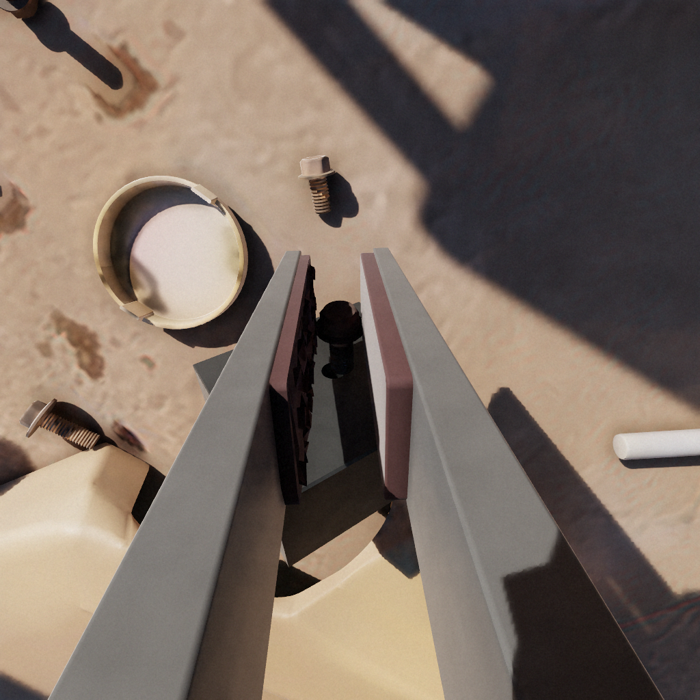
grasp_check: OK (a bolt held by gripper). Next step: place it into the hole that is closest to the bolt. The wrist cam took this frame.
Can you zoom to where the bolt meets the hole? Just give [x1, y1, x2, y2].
[250, 260, 380, 390]
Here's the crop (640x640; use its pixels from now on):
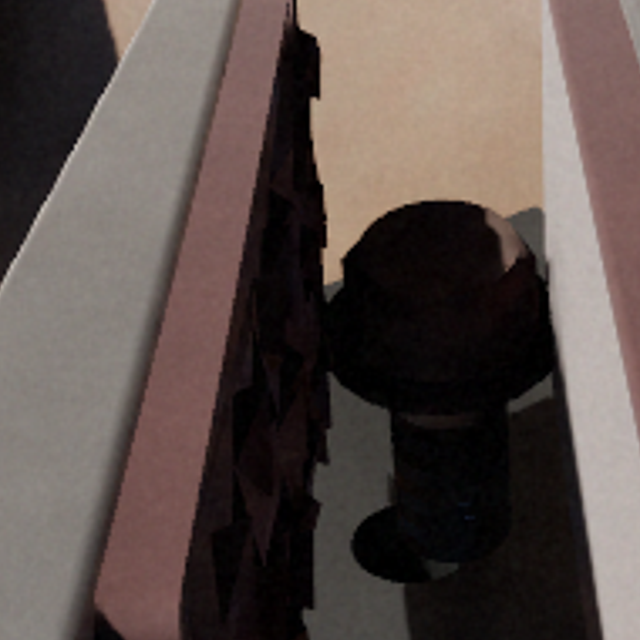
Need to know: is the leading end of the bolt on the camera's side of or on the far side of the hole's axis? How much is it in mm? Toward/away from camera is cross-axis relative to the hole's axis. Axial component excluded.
Camera's side, 2 mm
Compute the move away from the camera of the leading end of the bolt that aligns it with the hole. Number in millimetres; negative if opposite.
+2
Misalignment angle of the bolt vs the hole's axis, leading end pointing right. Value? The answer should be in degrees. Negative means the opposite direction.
0
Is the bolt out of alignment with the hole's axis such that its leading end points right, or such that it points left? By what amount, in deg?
0 deg
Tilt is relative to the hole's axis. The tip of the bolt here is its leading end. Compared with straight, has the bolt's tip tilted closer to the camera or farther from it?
Farther from the camera.
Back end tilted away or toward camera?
toward
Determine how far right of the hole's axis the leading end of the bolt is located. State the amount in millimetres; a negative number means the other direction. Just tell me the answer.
+2
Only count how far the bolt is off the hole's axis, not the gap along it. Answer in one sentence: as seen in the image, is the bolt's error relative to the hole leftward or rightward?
Its error is rightward.
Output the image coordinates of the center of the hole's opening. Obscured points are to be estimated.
(412, 541)
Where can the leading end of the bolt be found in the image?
(455, 530)
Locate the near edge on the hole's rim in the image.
(414, 583)
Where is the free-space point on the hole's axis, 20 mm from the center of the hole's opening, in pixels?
(389, 222)
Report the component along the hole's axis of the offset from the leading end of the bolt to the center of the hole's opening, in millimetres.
2 mm
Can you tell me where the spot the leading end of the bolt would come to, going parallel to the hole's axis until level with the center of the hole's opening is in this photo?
(457, 566)
